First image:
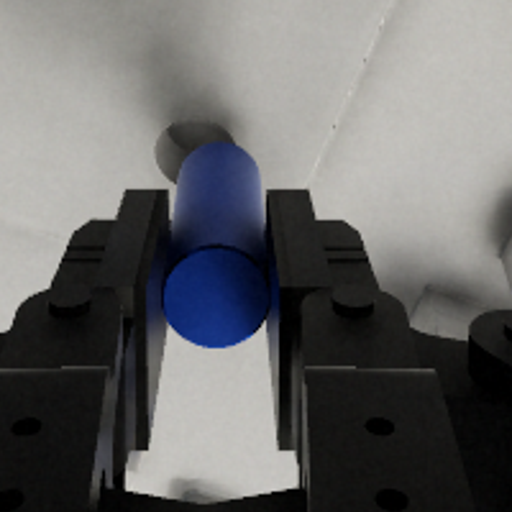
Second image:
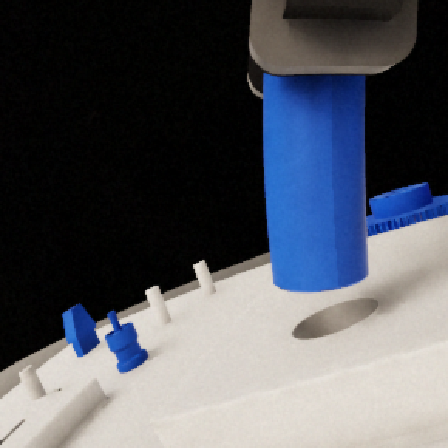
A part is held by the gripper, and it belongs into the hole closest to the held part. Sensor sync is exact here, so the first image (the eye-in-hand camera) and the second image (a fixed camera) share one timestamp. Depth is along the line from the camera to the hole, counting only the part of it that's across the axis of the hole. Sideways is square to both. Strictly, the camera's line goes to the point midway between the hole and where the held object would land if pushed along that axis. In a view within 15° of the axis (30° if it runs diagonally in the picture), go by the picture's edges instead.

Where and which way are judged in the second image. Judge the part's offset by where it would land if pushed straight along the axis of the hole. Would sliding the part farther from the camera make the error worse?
No

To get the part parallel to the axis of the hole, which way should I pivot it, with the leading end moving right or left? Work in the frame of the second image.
right

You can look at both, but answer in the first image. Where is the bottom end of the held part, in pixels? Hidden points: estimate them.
(219, 181)

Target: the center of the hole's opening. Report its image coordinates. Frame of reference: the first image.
(195, 154)

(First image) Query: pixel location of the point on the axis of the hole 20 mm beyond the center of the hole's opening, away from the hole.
(183, 212)

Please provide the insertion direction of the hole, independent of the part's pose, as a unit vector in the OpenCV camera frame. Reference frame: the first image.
[0.07, -0.38, 0.92]

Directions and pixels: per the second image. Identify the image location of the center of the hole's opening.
(334, 316)

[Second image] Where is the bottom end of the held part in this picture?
(321, 279)

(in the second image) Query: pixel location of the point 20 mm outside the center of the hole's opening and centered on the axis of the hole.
(299, 211)

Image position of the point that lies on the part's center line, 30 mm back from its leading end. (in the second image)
(314, 93)

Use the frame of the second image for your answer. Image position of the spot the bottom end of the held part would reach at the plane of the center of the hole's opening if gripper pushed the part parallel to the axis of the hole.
(337, 325)

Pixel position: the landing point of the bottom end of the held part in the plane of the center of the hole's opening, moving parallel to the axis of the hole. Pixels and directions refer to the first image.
(223, 157)

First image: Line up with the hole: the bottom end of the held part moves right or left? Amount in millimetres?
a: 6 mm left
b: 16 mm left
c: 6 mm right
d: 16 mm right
a
